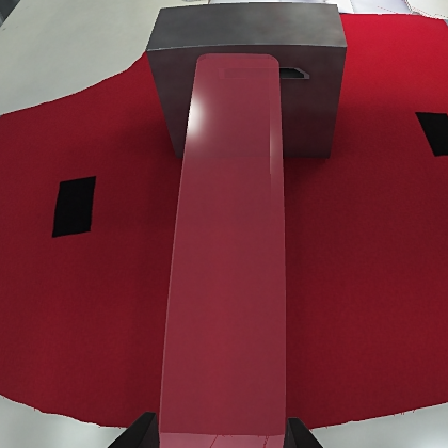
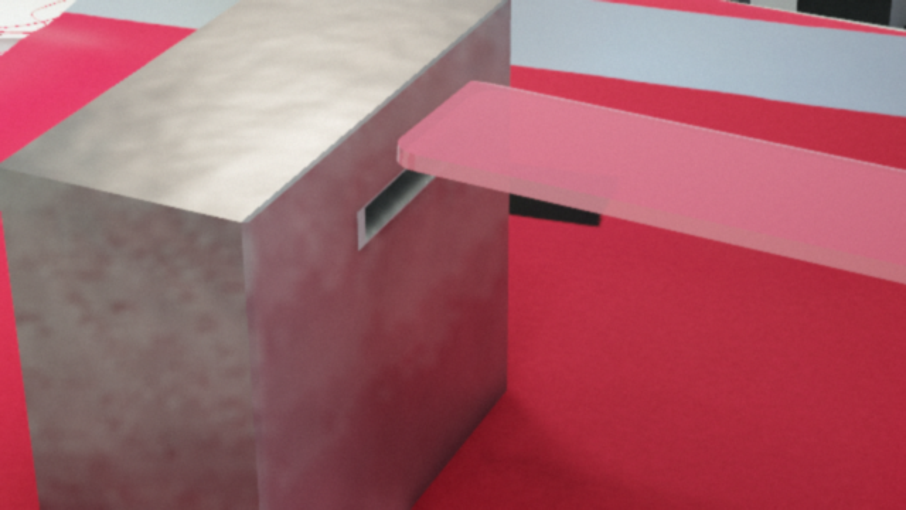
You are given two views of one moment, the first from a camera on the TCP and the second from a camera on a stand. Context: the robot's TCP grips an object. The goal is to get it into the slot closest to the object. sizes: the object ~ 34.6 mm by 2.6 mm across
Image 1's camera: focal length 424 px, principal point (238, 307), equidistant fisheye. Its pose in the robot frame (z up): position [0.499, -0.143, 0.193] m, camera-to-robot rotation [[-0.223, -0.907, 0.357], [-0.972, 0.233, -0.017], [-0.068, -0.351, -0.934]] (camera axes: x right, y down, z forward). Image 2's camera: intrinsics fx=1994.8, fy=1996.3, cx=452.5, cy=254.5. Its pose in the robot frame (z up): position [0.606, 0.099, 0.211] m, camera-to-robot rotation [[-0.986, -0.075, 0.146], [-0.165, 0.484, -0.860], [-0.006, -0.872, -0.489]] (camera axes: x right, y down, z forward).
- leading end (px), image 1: (238, 55)
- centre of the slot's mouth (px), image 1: (264, 72)
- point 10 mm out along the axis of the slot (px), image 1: (263, 85)
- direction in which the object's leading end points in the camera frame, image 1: [0.03, -0.95, 0.32]
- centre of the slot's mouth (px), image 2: (419, 174)
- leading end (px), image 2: (436, 116)
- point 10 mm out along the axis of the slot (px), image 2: (475, 186)
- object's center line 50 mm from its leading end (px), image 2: (754, 185)
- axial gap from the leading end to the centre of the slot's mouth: 8.3 mm
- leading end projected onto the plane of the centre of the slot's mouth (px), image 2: (387, 106)
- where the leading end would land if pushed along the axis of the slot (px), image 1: (239, 45)

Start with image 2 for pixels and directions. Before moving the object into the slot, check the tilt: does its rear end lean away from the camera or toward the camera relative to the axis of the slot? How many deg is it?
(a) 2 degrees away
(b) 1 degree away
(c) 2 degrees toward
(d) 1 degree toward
a

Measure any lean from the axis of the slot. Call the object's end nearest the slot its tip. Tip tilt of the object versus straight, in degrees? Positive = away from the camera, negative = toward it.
-2°

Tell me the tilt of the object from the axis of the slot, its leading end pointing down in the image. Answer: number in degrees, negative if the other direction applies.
-1

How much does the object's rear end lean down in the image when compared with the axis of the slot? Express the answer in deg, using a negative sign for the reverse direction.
1

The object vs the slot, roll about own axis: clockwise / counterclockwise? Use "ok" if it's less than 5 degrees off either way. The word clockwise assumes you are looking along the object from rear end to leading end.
ok

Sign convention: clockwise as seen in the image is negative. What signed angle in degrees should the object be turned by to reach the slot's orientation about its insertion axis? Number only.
3

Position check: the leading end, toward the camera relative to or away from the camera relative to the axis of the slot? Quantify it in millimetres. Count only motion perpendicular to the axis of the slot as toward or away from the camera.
toward, 17.2 mm

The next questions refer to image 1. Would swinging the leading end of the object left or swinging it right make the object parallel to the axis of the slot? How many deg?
right, 1 degree

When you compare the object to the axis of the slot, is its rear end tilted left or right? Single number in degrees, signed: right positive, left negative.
1
